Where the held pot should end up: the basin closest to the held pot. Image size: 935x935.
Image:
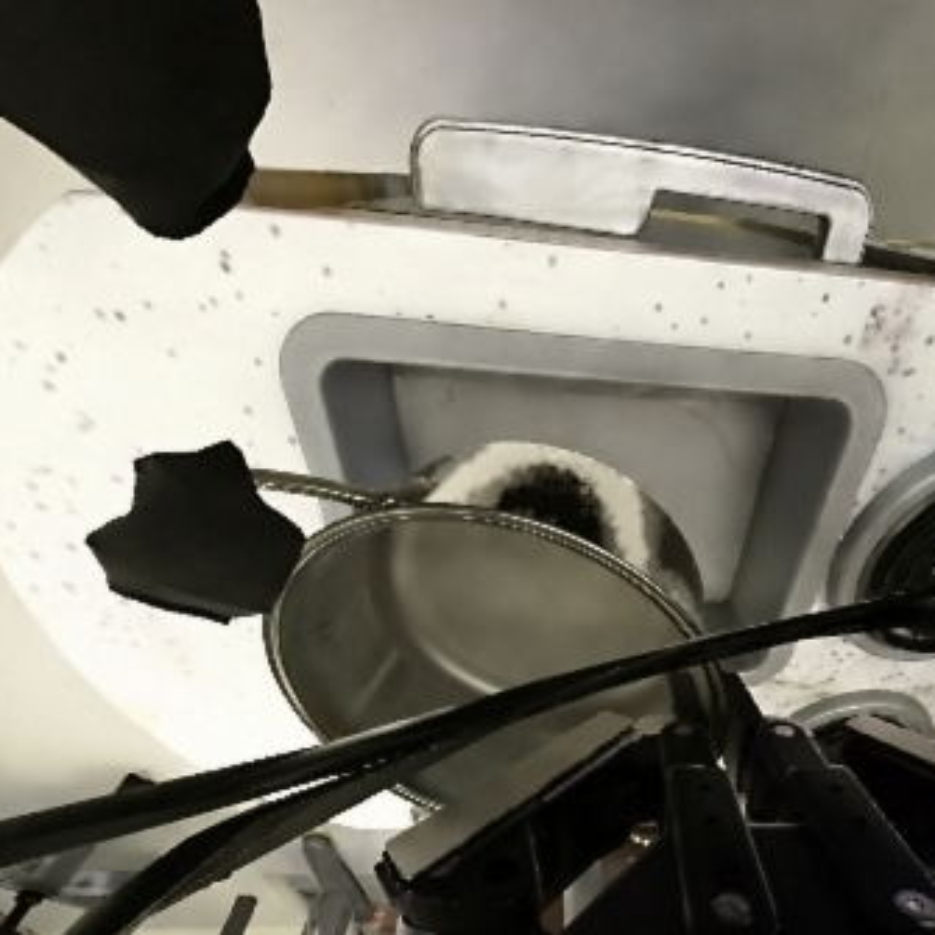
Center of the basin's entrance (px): (591, 555)
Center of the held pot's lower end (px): (544, 598)
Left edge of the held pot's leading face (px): (406, 580)
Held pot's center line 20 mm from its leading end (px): (531, 631)
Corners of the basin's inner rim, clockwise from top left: (307, 354), (864, 399), (761, 675), (395, 666)
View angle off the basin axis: 30°
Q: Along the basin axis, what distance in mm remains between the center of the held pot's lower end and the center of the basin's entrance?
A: Hard to tell at this size: roughly 61 to 90 mm. A closer look would settle it.
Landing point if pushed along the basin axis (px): (550, 506)
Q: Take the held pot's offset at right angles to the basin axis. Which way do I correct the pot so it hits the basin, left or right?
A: right
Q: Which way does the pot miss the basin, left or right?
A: left
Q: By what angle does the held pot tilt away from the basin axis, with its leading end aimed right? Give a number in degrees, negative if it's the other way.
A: 10
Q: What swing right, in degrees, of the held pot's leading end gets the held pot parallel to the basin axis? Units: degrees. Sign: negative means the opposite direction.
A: -10
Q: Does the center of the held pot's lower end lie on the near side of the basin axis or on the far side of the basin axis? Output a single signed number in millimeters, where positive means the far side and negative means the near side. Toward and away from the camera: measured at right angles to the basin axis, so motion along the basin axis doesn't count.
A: -24.7
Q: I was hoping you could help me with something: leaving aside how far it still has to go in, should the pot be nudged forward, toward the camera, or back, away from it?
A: back
